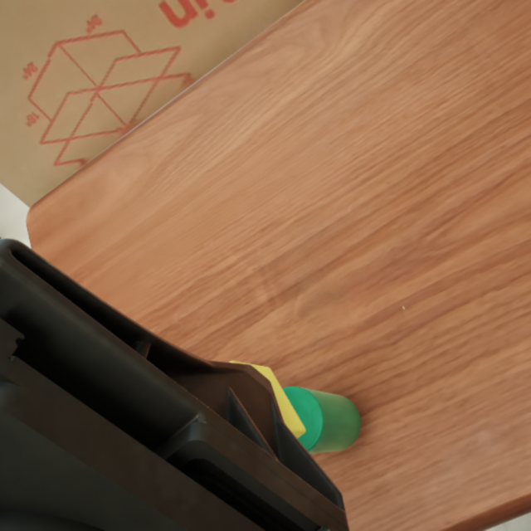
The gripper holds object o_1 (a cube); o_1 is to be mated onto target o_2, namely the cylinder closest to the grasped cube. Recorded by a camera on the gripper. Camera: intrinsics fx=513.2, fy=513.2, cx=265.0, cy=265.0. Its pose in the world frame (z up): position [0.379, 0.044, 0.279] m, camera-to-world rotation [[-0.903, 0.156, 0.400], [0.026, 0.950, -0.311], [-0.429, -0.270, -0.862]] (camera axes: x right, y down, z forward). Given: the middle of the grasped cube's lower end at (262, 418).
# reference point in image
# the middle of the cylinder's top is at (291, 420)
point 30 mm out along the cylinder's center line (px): (261, 419)
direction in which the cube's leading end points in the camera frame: [0.51, 0.24, 0.83]
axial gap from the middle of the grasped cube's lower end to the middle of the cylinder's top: 0.0227 m
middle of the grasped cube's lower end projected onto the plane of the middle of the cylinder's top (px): (284, 419)
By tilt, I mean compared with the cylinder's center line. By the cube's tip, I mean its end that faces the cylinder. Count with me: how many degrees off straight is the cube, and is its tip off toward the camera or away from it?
5 degrees, toward the camera.
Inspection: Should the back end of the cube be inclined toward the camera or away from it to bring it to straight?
The back end should be inclined 5° toward the camera.
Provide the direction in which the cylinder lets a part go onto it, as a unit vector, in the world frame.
[0.00, 0.00, -1.00]
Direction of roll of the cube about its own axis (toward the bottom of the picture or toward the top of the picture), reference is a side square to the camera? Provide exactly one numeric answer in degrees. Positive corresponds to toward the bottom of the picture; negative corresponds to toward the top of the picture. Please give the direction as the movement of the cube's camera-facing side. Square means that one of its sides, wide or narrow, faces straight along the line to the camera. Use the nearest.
-32
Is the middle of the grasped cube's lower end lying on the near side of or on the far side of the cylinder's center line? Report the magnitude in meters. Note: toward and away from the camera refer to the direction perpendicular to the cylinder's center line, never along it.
far side, 0.0030 m
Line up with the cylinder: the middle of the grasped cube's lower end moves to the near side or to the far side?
near side
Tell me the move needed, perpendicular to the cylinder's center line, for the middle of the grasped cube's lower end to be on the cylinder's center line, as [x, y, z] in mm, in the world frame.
[-2.9, 0.6, 0.0]
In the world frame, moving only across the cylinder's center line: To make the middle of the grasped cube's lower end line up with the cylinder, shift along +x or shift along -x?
-x
